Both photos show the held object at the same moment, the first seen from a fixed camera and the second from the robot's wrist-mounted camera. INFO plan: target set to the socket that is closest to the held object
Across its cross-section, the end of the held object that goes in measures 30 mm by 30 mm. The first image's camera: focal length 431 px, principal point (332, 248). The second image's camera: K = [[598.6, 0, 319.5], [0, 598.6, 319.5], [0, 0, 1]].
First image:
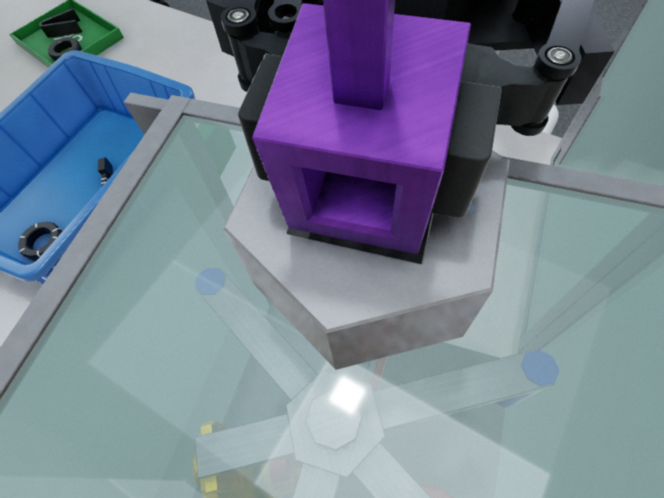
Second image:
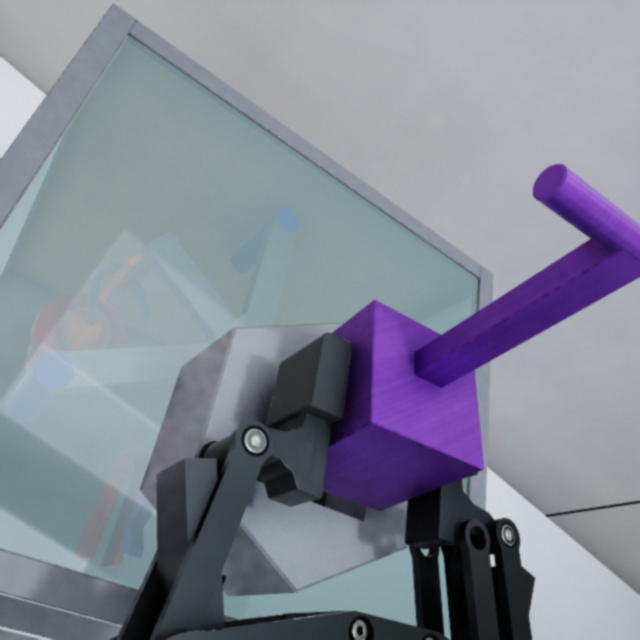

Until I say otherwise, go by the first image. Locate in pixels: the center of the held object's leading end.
(365, 184)
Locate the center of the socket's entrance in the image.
(369, 192)
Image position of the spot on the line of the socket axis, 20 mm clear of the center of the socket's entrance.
(369, 134)
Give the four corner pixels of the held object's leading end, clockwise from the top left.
(320, 122), (439, 142), (418, 254), (287, 228)
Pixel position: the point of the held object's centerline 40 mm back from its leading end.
(365, 48)
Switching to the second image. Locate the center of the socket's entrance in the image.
(323, 439)
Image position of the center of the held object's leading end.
(334, 436)
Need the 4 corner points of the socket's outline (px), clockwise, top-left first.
(284, 359), (378, 406), (364, 521), (256, 480)
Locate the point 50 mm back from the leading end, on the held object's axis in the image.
(485, 348)
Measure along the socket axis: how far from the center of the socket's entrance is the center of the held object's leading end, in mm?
3.6 mm
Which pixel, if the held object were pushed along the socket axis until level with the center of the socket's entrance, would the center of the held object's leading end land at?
(326, 439)
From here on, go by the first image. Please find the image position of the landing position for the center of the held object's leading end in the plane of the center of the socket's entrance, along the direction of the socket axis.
(365, 193)
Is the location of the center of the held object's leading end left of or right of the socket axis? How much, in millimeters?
left, 0.8 mm
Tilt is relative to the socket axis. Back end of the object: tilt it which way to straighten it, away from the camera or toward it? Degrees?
Away from the camera, 7.0°
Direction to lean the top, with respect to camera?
Away from the camera.
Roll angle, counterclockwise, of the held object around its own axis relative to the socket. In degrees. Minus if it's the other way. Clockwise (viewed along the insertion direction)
1.7
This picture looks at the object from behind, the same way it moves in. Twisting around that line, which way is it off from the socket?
Counterclockwise.
